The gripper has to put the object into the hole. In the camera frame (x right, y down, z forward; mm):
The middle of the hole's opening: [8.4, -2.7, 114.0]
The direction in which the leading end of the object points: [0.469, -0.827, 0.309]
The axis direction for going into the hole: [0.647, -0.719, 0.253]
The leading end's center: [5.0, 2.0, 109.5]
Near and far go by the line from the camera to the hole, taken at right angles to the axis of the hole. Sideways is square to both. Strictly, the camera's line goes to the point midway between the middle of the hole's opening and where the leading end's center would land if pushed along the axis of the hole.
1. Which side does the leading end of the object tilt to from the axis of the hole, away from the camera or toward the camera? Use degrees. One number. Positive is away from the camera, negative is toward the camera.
3

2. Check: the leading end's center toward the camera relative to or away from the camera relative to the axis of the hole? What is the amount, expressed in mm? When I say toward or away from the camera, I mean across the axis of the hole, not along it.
2.8 mm toward

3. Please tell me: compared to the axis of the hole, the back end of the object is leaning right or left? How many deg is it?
12 degrees right

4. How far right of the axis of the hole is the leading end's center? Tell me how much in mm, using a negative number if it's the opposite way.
0.8
